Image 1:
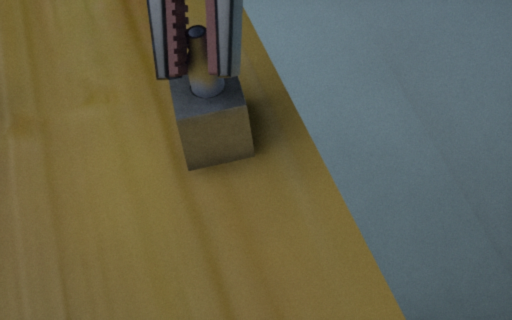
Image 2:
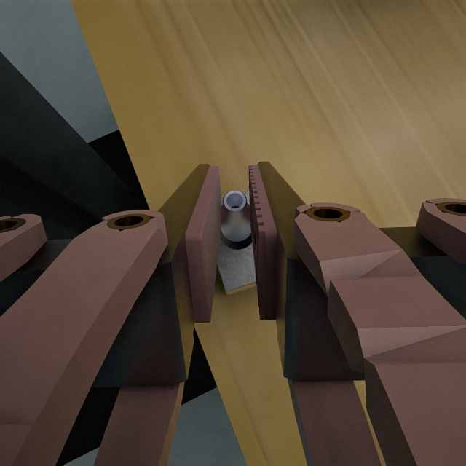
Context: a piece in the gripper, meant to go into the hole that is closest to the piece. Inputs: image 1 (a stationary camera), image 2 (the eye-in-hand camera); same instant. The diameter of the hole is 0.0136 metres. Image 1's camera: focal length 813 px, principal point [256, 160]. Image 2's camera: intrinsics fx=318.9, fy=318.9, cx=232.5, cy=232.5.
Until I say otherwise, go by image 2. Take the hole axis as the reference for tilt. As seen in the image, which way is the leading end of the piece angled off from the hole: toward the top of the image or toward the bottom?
bottom

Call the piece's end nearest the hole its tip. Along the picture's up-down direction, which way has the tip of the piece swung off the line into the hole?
Downward

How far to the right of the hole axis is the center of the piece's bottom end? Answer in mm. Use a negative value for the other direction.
0

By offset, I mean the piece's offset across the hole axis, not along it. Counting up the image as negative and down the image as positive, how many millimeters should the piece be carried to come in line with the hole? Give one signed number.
+2 mm

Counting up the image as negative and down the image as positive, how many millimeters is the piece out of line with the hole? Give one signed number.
-2 mm

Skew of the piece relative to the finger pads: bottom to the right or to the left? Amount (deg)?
0°

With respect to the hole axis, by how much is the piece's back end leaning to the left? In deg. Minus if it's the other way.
0
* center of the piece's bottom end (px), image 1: [208, 86]
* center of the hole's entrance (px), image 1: [208, 85]
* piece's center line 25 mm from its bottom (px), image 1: [196, 31]
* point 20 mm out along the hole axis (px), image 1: [199, 39]
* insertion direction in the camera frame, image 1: [0.11, 0.71, 0.70]
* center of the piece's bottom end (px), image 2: [236, 227]
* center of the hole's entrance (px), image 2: [237, 231]
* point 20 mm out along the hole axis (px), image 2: [236, 217]
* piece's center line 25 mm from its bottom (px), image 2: [234, 200]
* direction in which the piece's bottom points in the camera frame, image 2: [0.04, 0.30, 0.95]
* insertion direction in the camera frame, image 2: [0.03, 0.23, 0.97]
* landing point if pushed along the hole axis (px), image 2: [236, 227]
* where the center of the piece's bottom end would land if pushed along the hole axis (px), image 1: [208, 88]
